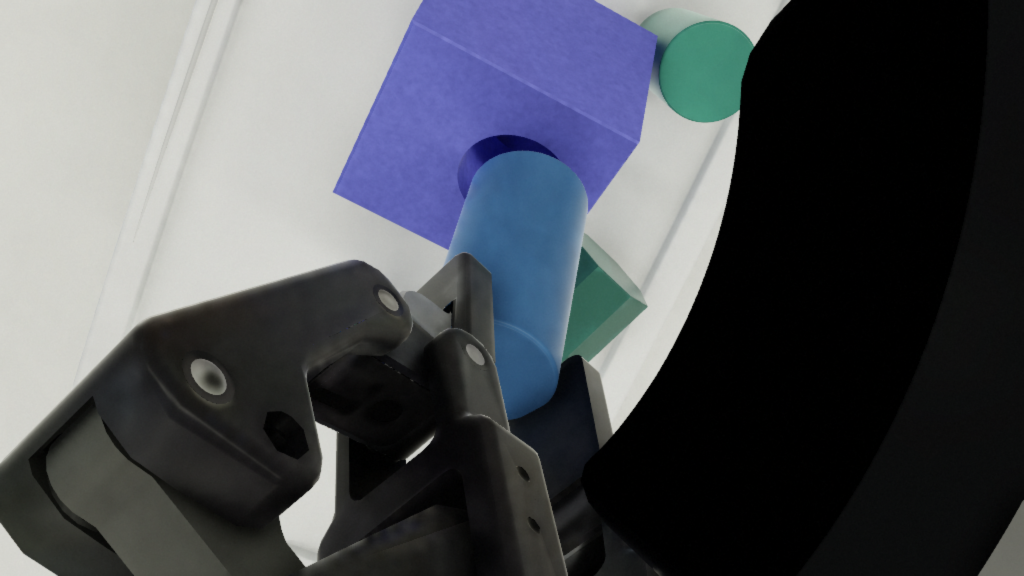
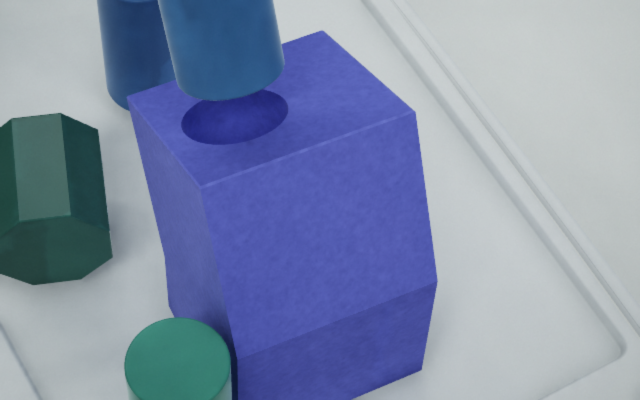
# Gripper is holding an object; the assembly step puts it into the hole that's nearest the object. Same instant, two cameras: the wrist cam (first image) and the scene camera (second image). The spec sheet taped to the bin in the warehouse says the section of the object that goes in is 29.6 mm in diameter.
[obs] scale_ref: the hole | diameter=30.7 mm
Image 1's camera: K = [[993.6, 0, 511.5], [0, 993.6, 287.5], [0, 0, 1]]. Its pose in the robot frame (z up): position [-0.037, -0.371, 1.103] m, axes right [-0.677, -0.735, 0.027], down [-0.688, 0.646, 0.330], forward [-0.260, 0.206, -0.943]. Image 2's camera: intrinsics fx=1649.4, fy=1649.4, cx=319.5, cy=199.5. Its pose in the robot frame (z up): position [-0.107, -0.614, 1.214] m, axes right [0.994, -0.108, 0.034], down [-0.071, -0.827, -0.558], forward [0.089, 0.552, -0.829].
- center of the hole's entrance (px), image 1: (512, 183)
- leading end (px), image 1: (528, 199)
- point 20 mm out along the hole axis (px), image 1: (498, 228)
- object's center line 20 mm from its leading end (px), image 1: (515, 250)
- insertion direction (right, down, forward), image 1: [0.19, -0.65, 0.73]
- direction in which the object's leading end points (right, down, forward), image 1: [0.16, -0.65, 0.74]
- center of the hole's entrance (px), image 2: (234, 116)
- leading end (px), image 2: (231, 72)
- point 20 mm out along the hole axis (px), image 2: (222, 53)
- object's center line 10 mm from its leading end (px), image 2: (224, 40)
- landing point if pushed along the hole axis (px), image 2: (243, 137)
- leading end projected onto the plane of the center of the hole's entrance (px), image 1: (542, 154)
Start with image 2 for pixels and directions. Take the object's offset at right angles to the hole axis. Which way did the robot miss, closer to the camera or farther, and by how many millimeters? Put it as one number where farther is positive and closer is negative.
-13.0 mm
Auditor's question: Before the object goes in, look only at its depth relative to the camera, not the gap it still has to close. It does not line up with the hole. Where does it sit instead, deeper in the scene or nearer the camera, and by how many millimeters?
Nearer the camera, 13.0 mm
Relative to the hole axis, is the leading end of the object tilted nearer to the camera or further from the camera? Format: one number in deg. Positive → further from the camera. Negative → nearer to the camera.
+1
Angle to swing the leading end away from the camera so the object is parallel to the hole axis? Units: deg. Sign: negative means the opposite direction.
-1
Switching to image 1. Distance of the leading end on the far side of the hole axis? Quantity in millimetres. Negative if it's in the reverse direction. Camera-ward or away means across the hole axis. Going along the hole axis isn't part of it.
-12.0
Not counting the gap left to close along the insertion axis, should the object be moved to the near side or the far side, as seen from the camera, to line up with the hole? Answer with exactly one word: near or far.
far
